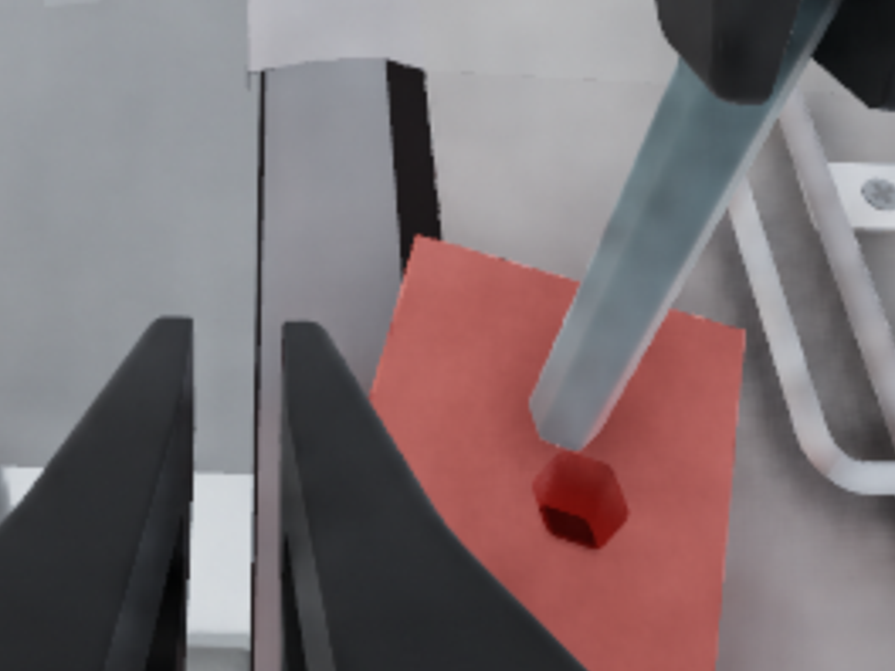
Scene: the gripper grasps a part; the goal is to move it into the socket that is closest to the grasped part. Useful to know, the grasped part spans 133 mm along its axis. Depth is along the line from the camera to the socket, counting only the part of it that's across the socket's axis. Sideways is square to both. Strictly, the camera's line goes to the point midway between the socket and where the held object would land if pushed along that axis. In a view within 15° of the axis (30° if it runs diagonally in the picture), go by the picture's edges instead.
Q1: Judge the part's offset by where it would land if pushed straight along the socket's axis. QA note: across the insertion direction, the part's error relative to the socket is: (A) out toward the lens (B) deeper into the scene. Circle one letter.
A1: B
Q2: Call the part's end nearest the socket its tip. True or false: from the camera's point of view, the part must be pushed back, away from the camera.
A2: False
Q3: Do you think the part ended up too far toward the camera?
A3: No
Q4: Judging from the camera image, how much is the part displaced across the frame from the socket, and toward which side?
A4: 5.0 mm toward the left
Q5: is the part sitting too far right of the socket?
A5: no
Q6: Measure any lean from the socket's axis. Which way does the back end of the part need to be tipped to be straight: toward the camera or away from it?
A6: The back end needs to be tipped away from the camera.
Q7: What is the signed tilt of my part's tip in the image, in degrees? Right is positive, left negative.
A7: -3°
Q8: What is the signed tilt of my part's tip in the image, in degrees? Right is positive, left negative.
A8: -3°
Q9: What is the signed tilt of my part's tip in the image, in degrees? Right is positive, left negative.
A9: -3°
